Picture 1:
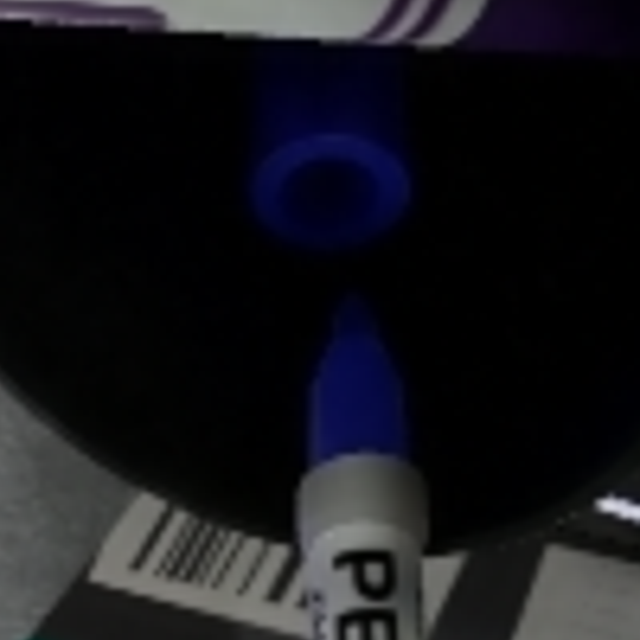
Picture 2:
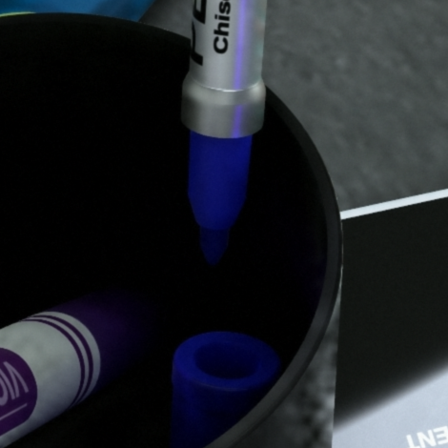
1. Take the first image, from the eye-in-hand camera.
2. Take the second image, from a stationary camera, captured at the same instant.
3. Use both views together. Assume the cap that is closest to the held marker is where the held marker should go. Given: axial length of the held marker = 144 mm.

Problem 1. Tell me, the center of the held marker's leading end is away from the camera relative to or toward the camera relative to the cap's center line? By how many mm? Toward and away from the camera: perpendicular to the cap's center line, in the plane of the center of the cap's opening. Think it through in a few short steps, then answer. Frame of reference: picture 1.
Picture 1: leading end at (352, 296), cap at (329, 195)
Picture 2: leading end at (212, 262), cap at (227, 359)
Let g be the gap along the axis, d the offset away from picture 1's camera, and s the offset to the right in picture 1
s ≈ 2.0 mm
In picture 1 it looks 9.3 mm out along the axis: 0.72 g + 0.69 d = 9.3
In picture 2 it looks -3.4 mm across the axis (right is positive): 0.95 d - 0.31 s = -3.4
Solving: g = 15.7 mm, d = -2.9 mm
Answer: 2.9 mm toward
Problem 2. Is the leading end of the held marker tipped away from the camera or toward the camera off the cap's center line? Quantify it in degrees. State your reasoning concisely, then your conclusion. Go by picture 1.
If it were straight, the held marker would be seen about 49° from end-on
It's seen about 48° from end-on
Its rear end leans 49 - 48 = 1° toward the camera, so its leading end points away from the camera
Answer: 1 degree away
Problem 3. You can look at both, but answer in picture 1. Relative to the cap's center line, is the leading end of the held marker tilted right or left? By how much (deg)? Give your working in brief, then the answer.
Leading end at (352, 296)
30 mm back along its center line: (364, 557)
If it were straight, that would be at (358, 558)
The difference has a component of 6.3 px right
At about 11.34 px/mm, that's 6.3 / 11.34 = 0.6 mm
Its rear end leans asin(0.6 / 30) = 1° that way, so its leading end points left
Answer: 1 degree left
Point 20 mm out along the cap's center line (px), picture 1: (331, 353)
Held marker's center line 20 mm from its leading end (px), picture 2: (221, 138)
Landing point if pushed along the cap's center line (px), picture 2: (204, 353)
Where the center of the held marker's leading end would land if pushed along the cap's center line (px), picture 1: (349, 172)
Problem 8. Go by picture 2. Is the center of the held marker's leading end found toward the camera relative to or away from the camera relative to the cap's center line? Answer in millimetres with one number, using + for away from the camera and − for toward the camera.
1.0
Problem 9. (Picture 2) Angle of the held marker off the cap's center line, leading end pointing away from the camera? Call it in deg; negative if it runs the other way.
-1
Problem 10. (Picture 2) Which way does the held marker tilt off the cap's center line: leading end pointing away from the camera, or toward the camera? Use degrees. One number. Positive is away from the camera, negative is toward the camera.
-1
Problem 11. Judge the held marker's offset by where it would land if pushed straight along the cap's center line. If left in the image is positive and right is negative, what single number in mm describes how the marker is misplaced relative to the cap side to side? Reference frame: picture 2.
+3.4 mm
